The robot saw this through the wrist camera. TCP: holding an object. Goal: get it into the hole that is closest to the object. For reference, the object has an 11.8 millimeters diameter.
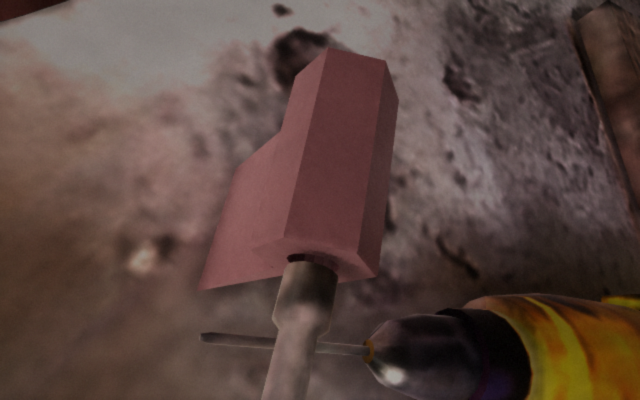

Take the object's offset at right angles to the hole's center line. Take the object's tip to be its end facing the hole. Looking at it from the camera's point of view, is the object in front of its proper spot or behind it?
front
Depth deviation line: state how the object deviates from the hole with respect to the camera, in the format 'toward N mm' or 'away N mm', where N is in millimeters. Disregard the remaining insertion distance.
toward 4.6 mm
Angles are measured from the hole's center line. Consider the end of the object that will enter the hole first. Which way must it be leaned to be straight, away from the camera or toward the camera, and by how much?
Toward the camera, 9°
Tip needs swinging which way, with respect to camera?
Toward the camera.
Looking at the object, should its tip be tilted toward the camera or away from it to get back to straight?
toward
